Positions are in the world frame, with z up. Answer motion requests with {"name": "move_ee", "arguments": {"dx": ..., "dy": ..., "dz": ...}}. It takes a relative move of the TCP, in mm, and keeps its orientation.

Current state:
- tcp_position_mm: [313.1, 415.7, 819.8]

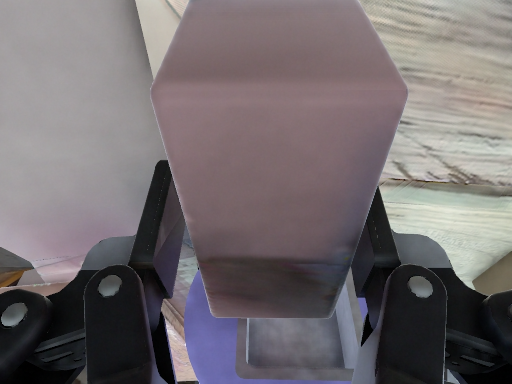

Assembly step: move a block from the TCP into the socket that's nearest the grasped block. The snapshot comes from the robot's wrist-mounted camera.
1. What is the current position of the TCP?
[313.1, 415.7, 819.8]
